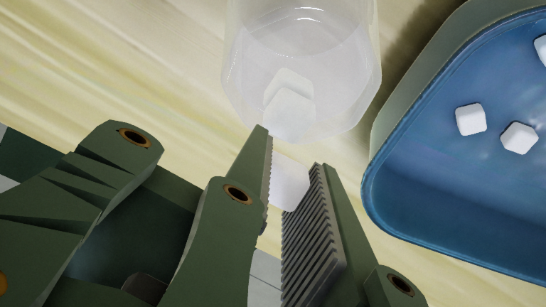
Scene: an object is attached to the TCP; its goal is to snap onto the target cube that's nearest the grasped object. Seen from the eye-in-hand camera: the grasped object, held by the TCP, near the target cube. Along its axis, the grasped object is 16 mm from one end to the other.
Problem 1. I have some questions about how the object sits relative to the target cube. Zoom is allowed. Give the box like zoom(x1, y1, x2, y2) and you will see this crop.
zoom(170, 60, 360, 250)
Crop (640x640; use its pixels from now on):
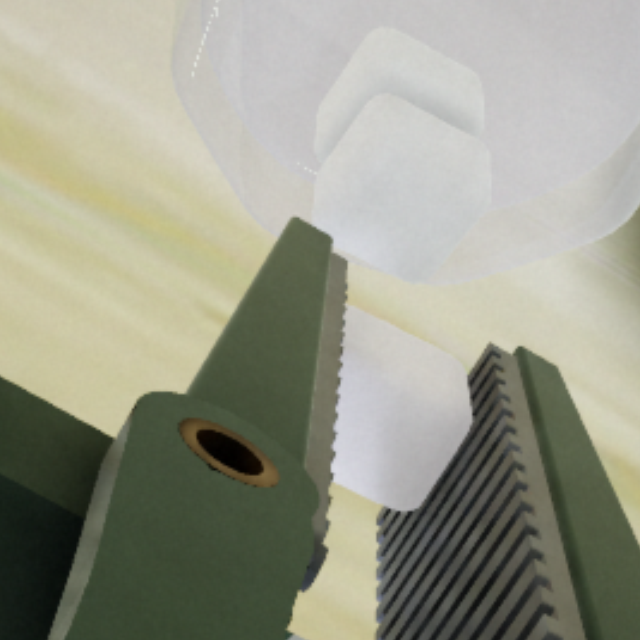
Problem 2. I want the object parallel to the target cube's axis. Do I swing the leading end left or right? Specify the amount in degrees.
right, 1°
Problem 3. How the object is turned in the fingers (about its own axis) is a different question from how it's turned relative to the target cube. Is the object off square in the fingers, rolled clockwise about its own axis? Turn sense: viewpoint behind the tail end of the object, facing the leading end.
no
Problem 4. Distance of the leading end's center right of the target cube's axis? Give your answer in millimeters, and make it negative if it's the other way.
-1.9
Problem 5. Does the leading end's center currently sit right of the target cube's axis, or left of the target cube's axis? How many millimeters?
left, 1.9 mm
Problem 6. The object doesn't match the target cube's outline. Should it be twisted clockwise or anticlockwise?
clockwise
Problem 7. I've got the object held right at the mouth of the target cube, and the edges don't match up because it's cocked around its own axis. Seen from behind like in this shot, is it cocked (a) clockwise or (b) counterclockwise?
b
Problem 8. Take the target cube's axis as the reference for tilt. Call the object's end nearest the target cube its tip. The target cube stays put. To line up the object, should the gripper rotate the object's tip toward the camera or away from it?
Rotate the tip 23° toward the camera.
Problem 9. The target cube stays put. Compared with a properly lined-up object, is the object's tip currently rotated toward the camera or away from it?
The tip is rotated 23° away from the camera.
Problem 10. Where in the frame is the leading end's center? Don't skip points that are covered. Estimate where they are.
(374,377)
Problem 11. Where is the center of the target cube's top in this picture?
(400,223)
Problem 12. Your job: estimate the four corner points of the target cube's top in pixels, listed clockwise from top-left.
(378,146), (493,206), (419,295), (308,239)
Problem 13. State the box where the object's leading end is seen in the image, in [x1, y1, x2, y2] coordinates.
[276, 290, 472, 462]
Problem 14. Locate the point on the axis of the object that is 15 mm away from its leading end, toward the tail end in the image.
(372,431)
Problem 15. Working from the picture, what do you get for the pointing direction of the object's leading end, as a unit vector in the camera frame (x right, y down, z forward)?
[0.03, -0.29, 0.96]
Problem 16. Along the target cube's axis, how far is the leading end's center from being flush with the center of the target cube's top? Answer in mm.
26.1 mm
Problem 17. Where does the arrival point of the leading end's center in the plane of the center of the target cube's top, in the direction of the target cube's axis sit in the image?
(382,220)
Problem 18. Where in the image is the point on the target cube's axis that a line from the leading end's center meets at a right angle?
(393,380)
